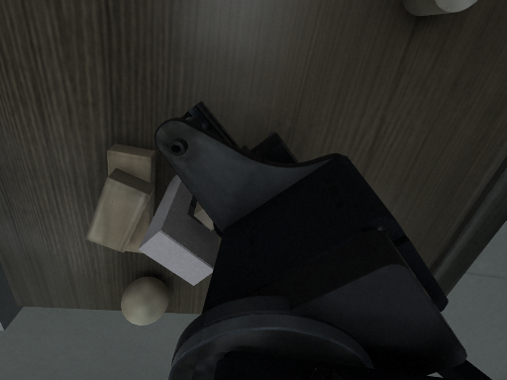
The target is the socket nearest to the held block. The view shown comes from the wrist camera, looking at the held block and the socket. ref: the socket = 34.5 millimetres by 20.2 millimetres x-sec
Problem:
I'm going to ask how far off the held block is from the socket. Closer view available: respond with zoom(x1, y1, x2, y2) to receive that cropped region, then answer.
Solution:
zoom(140, 170, 250, 280)
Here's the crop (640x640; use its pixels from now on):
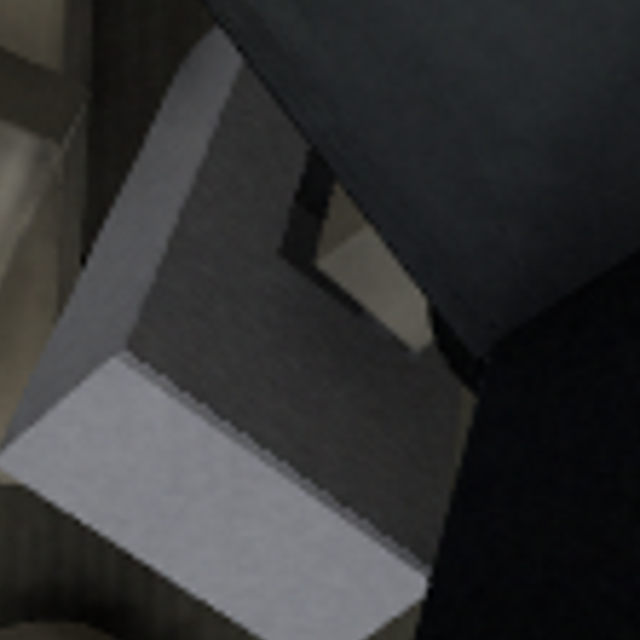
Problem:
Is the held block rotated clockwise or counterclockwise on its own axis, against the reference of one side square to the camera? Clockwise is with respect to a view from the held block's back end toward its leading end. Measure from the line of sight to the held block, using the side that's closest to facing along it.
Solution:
counterclockwise
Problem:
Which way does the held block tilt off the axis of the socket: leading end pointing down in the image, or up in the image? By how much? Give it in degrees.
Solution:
4° up
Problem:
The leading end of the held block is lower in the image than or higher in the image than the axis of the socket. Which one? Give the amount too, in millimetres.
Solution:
1.4 mm lower
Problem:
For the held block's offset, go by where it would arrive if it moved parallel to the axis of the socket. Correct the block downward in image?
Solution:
No
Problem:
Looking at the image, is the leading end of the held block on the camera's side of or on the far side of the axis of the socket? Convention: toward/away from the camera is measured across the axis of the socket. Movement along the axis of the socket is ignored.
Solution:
camera's side
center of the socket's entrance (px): (368, 222)
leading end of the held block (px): (382, 226)
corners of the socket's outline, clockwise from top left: (325, 95), (443, 195), (417, 364), (277, 254)
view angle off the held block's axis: 62°
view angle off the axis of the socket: 62°
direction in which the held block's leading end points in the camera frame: [-0.79, 0.54, 0.31]
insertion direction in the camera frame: [-0.74, 0.59, 0.31]
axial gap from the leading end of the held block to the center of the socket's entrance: 8.9 mm
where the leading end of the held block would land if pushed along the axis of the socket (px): (326, 273)
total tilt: 4°
